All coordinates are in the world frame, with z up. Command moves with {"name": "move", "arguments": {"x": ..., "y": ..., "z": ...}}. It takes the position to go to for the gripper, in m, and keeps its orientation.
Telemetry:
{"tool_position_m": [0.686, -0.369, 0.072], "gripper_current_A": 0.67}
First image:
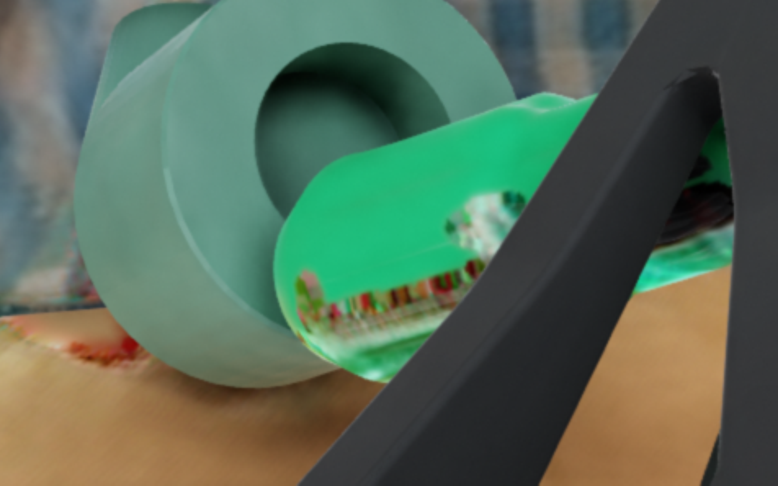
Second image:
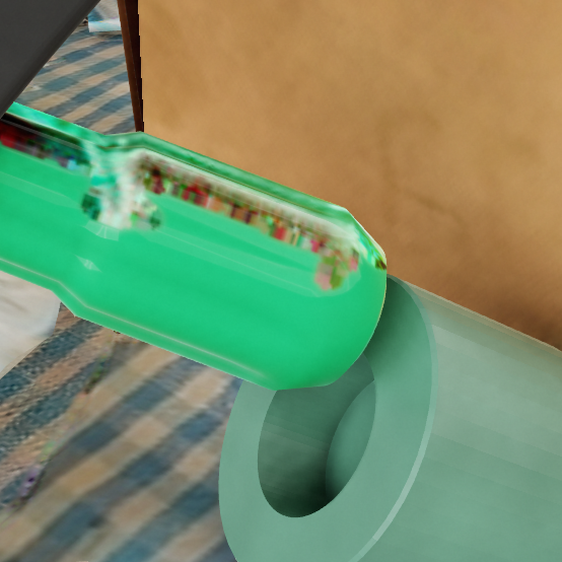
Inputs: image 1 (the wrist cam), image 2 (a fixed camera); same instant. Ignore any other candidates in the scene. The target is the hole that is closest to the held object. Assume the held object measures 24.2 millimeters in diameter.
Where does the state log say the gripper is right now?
[0.686, -0.369, 0.072]
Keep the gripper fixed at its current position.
{"name": "move", "arguments": {"x": 0.686, "y": -0.369, "z": 0.072}}
